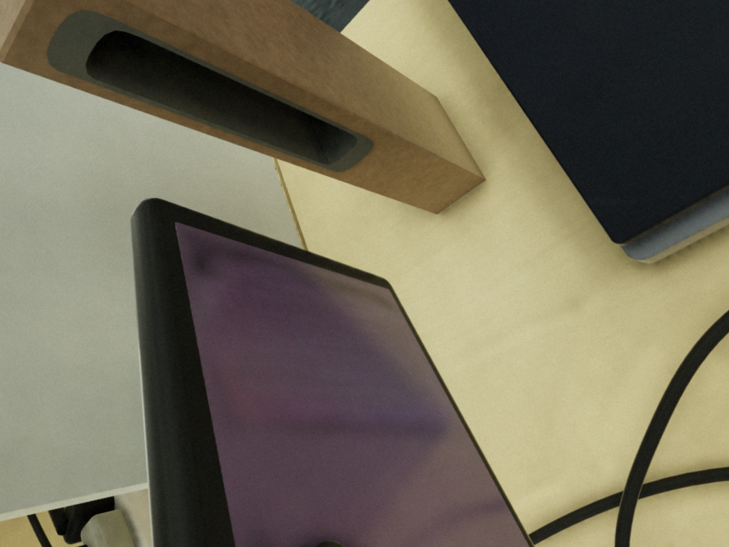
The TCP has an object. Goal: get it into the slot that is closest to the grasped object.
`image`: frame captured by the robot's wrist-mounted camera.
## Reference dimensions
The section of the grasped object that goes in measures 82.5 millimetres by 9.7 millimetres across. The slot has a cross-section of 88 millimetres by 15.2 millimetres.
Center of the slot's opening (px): [247, 112]
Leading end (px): [277, 250]
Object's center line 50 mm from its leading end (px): [337, 414]
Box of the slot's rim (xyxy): [88, 31, 353, 163]
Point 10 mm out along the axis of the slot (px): [256, 139]
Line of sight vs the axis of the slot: 47.6°
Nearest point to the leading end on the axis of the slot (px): [284, 217]
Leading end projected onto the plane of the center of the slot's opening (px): [244, 150]
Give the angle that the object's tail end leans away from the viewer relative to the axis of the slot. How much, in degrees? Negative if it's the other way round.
-16.7
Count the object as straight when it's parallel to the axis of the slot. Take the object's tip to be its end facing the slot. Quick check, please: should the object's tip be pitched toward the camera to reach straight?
Yes
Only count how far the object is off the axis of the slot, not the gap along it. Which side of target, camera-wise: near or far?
Far.
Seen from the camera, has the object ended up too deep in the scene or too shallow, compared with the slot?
Too deep
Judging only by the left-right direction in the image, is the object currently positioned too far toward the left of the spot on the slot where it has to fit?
Yes
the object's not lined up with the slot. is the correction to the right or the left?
to the right
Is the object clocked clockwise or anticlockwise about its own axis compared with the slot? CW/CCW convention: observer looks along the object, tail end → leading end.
Anticlockwise
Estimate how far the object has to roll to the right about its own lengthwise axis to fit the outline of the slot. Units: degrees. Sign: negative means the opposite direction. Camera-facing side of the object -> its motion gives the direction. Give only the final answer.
1.5
